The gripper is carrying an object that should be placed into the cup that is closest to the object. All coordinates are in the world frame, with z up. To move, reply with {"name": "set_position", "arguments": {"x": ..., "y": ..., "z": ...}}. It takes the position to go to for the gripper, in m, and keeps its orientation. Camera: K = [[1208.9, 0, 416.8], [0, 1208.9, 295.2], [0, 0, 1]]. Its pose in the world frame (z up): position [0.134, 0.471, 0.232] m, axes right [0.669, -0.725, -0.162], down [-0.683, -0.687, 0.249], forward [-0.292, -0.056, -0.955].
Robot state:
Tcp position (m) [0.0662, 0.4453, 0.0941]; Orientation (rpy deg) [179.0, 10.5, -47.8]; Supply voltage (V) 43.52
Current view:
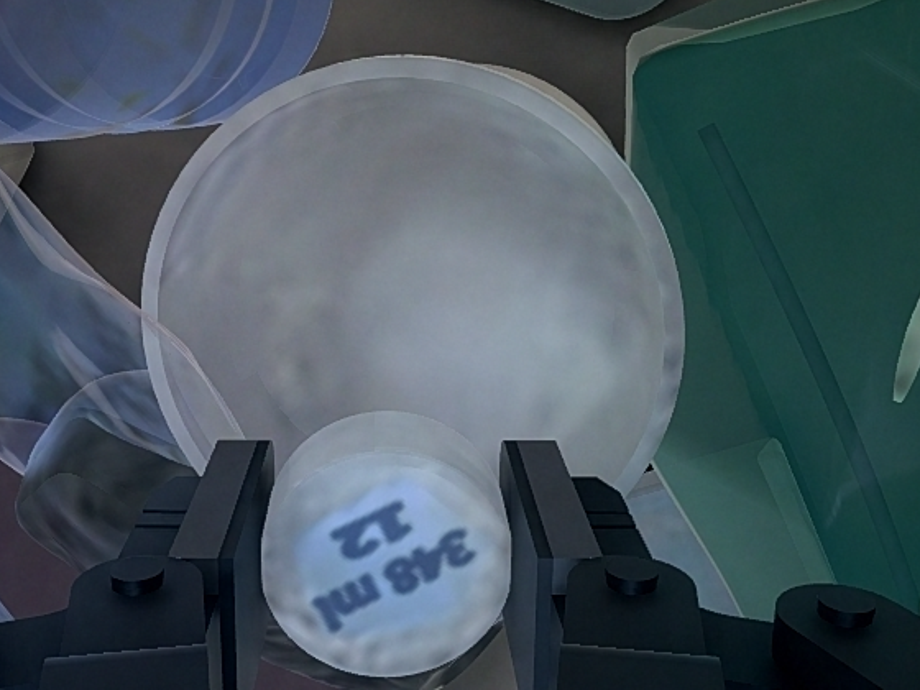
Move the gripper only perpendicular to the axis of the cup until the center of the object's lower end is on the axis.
{"name": "set_position", "arguments": {"x": 0.0812, "y": 0.4594, "z": 0.0941}}
